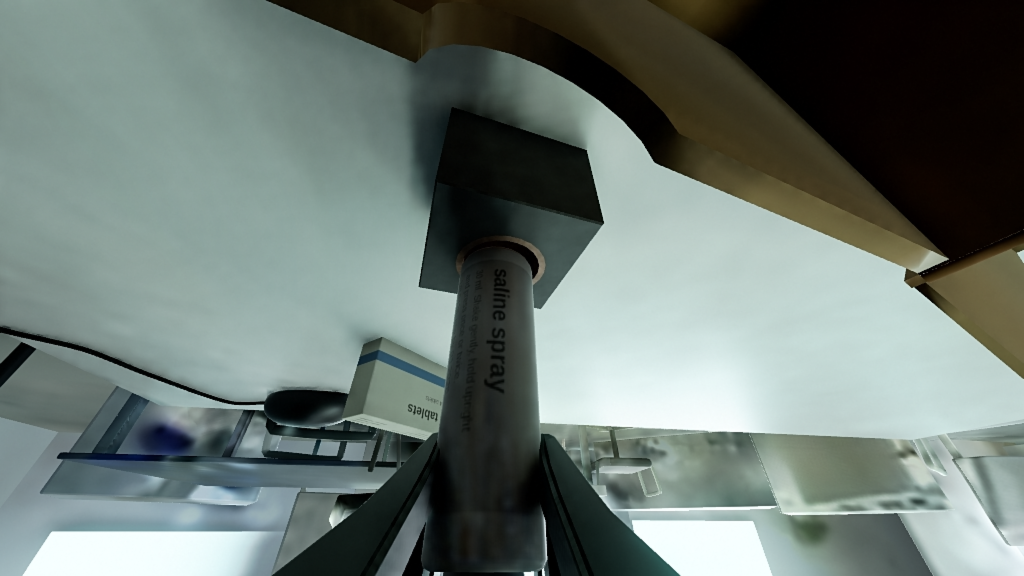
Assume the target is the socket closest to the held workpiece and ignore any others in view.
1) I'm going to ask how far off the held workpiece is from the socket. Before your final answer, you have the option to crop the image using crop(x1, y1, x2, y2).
crop(290, 110, 730, 550)
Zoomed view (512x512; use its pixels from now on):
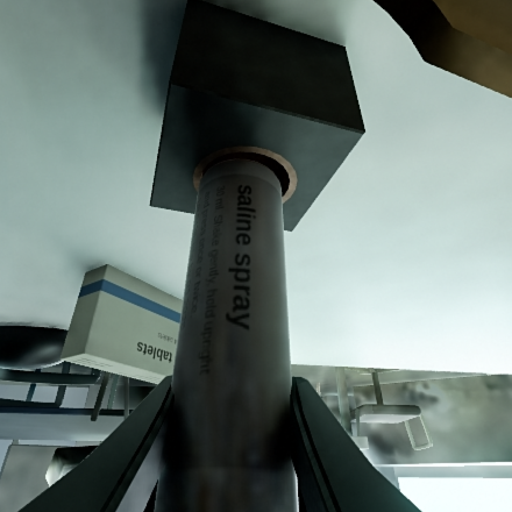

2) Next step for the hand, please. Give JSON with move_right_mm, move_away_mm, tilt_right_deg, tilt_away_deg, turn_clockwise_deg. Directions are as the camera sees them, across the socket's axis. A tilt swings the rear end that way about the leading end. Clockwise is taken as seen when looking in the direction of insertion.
{"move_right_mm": 1.6, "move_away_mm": -0.1, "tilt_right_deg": 0, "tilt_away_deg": 4, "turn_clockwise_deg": 0}
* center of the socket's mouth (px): x=245, y=183
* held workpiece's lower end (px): x=240, y=186
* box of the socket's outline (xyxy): [200, 151, 289, 209]
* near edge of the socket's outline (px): x=246, y=151
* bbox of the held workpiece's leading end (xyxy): [200, 156, 280, 211]
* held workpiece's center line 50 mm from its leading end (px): x=234, y=331
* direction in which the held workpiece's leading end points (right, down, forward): [0.00, -0.77, 0.64]
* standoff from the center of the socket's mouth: 1.2 mm
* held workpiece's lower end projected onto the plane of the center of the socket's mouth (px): x=240, y=183
